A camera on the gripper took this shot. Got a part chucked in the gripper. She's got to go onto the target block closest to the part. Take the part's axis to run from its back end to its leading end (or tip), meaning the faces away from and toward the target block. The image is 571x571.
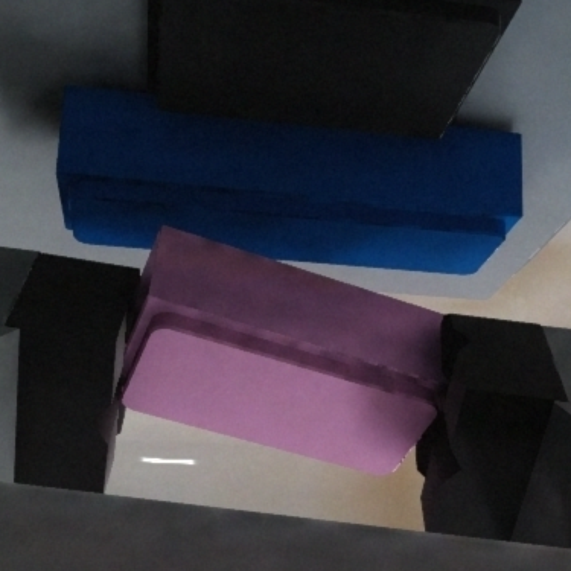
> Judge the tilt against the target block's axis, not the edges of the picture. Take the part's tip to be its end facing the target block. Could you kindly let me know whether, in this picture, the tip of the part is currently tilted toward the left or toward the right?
The tip is tilted toward the right.

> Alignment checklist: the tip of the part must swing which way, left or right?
left

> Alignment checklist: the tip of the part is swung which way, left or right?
right

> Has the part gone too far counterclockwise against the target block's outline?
No

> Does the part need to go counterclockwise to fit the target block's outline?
Yes

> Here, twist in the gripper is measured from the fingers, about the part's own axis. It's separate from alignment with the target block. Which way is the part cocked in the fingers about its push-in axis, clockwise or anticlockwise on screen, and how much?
clockwise, 12.9°

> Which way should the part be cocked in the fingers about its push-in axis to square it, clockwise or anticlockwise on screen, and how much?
anticlockwise, 12.9°

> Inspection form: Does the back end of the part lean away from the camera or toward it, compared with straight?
The back end leans 26.0° toward the camera.

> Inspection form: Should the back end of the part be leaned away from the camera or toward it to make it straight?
The back end should be leaned 26.0° away from the camera.

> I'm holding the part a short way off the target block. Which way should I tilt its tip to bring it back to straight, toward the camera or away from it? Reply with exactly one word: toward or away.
toward
